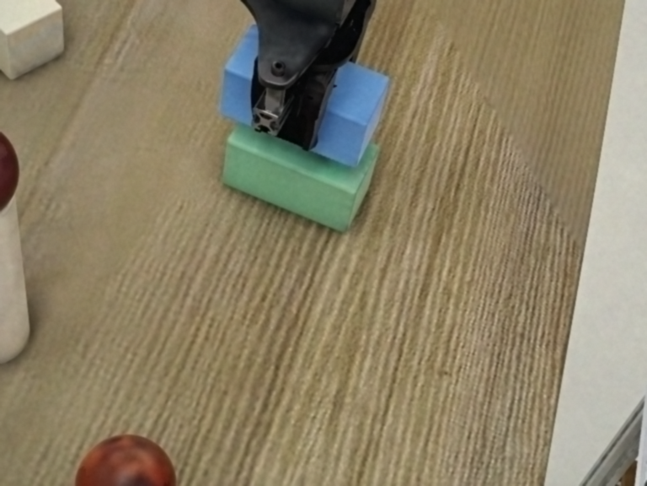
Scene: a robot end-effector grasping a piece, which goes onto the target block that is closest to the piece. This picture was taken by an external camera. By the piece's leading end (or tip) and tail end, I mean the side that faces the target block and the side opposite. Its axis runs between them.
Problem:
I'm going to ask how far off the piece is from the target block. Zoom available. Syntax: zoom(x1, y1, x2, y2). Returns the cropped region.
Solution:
zoom(160, 0, 420, 260)
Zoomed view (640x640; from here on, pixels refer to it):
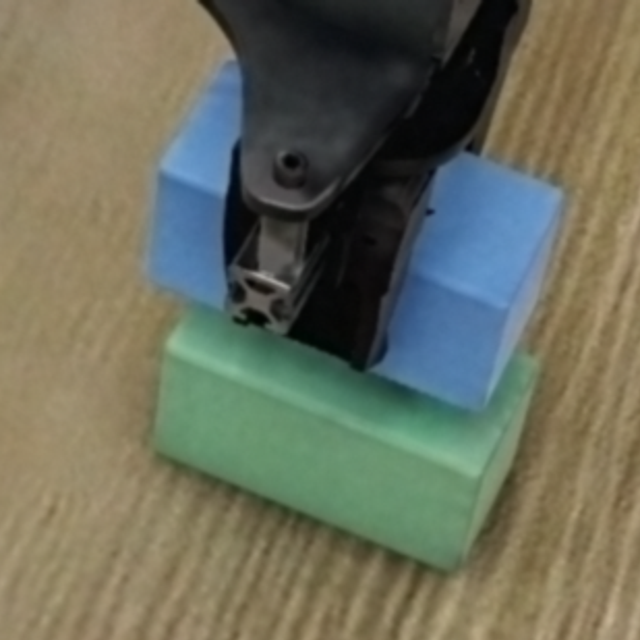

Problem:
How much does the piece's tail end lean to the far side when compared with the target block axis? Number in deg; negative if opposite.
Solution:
-0.1

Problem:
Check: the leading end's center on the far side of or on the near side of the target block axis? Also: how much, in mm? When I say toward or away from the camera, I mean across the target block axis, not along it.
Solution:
2.4 mm to the far side

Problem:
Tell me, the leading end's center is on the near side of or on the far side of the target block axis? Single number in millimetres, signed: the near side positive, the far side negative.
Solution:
-2.4

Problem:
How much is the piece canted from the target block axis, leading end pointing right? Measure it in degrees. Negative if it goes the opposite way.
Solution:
-0.3

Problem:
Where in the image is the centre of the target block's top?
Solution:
x=352, y=348

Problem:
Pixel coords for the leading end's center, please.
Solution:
x=342, y=292

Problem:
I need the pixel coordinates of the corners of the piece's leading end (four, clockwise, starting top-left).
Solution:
x=211, y=171, x=538, y=301, x=479, y=418, x=142, y=283

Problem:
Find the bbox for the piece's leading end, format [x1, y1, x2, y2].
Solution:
[142, 171, 538, 418]

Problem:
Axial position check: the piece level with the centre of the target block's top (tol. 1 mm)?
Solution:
No

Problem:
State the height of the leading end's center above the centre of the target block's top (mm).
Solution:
10.9

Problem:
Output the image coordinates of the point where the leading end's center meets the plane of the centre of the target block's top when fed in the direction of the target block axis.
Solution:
x=334, y=334

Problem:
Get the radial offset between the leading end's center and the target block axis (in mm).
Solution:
4.1
